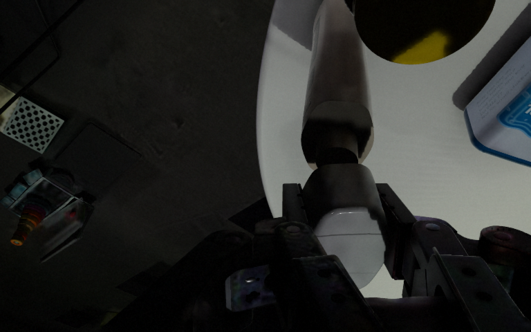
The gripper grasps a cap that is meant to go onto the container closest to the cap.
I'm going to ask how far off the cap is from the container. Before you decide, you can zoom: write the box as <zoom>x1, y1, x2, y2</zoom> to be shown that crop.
<zoom>250, 120, 440, 310</zoom>
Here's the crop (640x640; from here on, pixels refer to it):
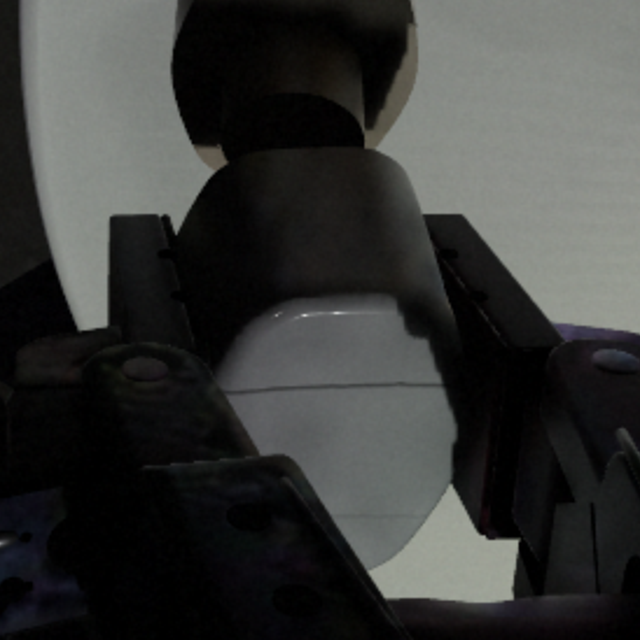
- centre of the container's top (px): (293, 142)
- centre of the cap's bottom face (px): (292, 299)
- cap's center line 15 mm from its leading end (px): (315, 396)
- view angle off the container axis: 48 degrees

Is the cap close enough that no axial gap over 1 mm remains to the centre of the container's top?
no
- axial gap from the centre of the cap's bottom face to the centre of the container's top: 22 mm
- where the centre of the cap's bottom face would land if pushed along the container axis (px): (294, 156)

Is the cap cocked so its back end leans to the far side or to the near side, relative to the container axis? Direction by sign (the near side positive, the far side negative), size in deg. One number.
9

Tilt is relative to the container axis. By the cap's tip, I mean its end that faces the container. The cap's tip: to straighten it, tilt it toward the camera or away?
Toward, by 9°.

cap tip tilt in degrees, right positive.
-10

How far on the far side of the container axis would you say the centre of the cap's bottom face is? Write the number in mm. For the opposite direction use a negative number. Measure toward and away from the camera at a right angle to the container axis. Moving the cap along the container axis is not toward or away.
3

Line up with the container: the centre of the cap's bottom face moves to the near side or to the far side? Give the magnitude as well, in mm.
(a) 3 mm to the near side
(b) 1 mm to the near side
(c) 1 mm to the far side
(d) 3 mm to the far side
a
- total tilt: 14 degrees
